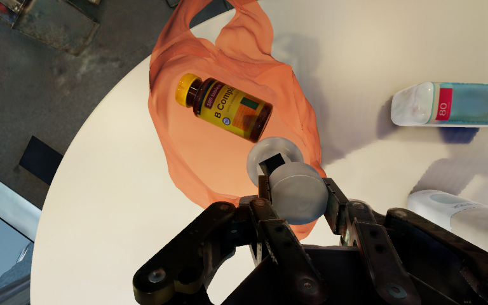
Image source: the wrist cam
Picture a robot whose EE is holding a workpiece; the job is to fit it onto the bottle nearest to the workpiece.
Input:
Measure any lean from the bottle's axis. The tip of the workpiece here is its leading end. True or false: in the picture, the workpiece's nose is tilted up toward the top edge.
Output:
True
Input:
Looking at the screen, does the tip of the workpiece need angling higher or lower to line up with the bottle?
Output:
Lower
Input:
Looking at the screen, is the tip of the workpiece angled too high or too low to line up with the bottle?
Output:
Too high
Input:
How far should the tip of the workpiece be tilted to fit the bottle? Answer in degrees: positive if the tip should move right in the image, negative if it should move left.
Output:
+4.2°
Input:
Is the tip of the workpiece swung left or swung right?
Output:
It's swung left.
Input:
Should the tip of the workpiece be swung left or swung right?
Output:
It should be swung right.
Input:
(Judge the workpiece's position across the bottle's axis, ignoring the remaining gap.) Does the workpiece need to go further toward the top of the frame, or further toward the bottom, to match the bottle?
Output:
Further toward the top
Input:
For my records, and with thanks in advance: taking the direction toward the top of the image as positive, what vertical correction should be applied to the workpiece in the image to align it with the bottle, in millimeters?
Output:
+6.9 mm
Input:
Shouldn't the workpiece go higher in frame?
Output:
Yes
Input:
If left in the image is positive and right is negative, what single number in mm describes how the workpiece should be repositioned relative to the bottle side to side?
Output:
+14.2 mm
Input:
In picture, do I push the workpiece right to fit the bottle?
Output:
No
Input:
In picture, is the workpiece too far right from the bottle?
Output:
Yes
